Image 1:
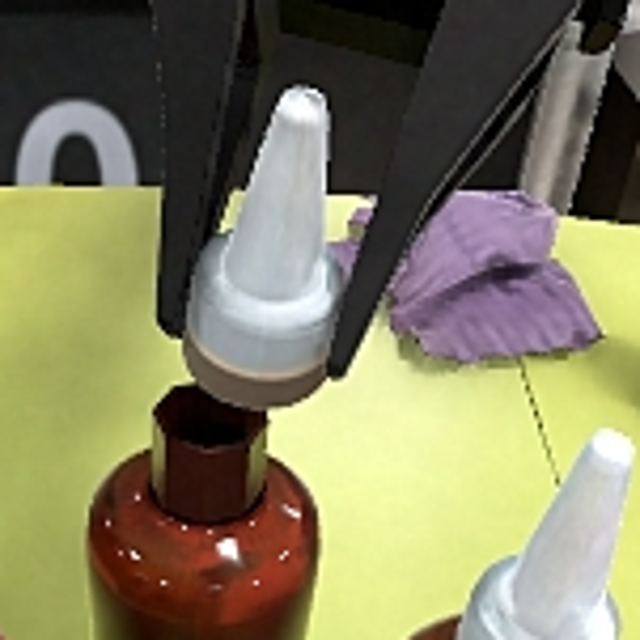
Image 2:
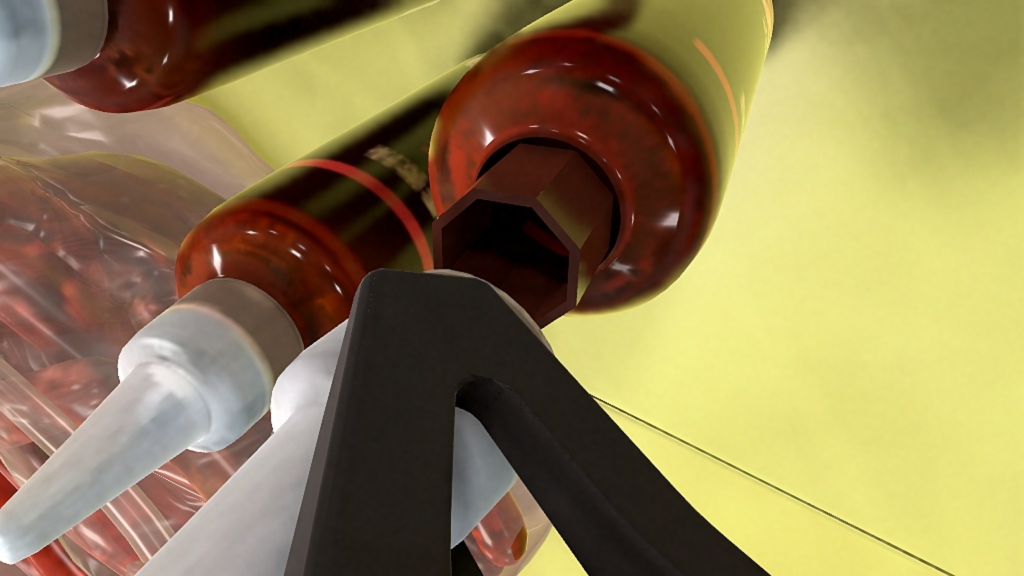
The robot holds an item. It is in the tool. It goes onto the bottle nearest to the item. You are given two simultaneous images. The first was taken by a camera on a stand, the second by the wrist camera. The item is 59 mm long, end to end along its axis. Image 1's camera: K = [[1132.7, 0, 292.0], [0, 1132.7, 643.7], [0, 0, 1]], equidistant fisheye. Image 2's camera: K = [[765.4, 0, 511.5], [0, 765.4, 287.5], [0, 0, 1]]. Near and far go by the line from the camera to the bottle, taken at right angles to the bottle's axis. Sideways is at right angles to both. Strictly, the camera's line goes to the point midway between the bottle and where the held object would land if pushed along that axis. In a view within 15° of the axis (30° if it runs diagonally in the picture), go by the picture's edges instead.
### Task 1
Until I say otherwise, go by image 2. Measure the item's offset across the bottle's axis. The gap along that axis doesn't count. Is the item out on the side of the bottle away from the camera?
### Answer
Yes
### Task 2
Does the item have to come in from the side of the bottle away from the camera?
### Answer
Yes
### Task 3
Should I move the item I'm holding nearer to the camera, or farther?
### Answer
I should move it nearer.
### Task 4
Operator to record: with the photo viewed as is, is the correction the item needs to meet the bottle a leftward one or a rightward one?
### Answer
Leftward
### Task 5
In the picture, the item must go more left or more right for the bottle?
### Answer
More left
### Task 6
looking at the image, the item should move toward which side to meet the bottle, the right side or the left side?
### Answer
the left side
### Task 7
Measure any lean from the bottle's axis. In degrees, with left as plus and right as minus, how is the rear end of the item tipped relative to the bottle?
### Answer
+9.7°
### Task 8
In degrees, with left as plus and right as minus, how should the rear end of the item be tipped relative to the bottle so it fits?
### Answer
-9.7°
